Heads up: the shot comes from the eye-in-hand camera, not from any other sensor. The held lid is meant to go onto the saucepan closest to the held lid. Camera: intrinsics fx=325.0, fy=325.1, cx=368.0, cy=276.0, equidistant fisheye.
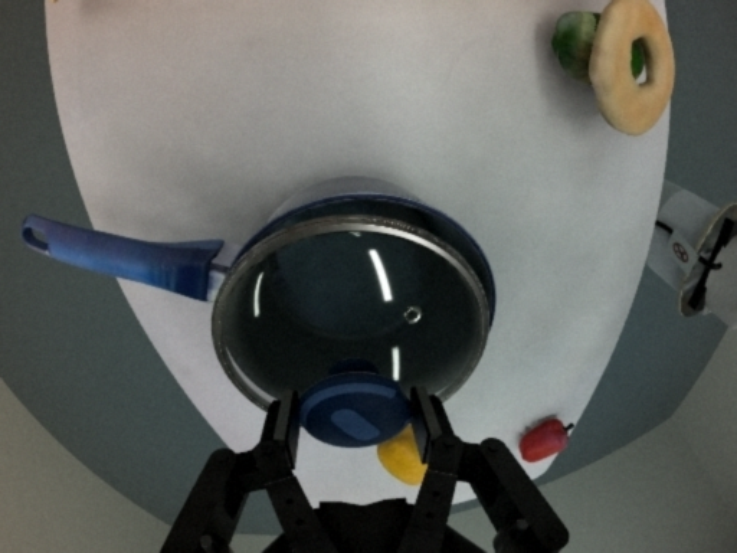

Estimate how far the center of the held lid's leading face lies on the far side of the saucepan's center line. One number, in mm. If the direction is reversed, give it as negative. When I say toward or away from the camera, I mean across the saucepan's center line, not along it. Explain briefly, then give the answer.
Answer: Leading end at x=351, y=349, saucepan at x=361, y=335
Gap along the axis ≈ 2.4 mm
Pushed straight on, it lands at x=350, y=346
Its miss has a component of 10.2 px away from the camera
Scale that way ≈ 1.21 px/mm
Offset = 10.2 / 1.21 = 8.4 mm
Answer: 8.4

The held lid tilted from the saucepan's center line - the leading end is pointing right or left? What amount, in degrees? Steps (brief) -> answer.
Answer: Leading end at x=351, y=349
50 mm back along its center line: x=355, y=415
If it were straight, that would be at x=357, y=415
The difference has a component of 2.2 px left
At about 1.99 px/mm, that's 2.2 / 1.99 = 1.1 mm
Its back end leans asin(1.1 / 50) = 1° that way, so its leading end points right
Answer: right, 1°

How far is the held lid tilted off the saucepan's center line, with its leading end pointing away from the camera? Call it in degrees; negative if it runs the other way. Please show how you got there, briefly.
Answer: If it were straight, the held lid would be seen about 43° from end-on
It's seen about 43° from end-on
Its back end leans 43 - 43 = 0°
Answer: 0
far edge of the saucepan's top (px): x=370, y=416
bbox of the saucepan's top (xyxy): [218, 193, 496, 417]
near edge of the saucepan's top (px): x=348, y=193
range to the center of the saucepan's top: 19.7 cm
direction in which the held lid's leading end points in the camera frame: [-0.08, -0.50, 0.86]
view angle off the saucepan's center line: 41°
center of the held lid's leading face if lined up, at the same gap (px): x=362, y=337
